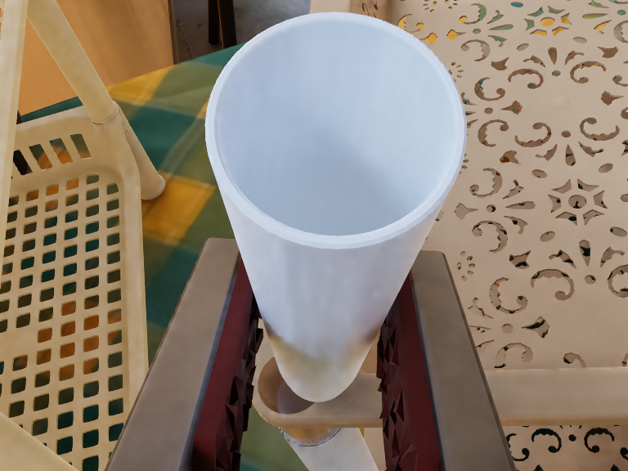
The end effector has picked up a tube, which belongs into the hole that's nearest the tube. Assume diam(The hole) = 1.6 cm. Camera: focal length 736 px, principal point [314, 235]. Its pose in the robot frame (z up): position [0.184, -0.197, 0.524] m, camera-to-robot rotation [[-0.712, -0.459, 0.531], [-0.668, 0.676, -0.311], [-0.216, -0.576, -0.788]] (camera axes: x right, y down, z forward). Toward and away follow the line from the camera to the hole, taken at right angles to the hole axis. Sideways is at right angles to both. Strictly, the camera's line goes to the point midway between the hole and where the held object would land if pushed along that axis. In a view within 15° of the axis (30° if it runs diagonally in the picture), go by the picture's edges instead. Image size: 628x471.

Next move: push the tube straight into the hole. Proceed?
No. Swing the tube's back end 3 degrees left and 22 degrees to the far side, pivoting on its lower end. Move the tube 7 mm left and 4 mm to the far side. Then guide it straight in.
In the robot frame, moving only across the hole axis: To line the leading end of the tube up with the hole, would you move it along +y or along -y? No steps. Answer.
+y
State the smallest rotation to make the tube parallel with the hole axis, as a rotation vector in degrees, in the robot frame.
[5, 22, 0]
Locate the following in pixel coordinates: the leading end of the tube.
[317, 367]
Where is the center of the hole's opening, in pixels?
[291, 381]
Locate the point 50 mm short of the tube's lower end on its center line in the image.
[321, 323]
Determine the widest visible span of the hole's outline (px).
71 px
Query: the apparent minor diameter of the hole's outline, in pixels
61 px
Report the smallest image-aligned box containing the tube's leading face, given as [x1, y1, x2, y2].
[284, 334, 351, 402]
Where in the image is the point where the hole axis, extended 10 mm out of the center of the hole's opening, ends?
[280, 362]
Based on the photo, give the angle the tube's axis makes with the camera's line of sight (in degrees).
8 degrees
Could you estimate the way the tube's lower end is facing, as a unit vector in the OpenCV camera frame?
[-0.01, 0.31, 0.95]
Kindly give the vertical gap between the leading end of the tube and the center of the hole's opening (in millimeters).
7 mm
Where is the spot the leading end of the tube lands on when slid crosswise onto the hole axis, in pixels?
[283, 367]
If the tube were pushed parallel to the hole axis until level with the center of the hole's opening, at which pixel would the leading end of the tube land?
[324, 381]
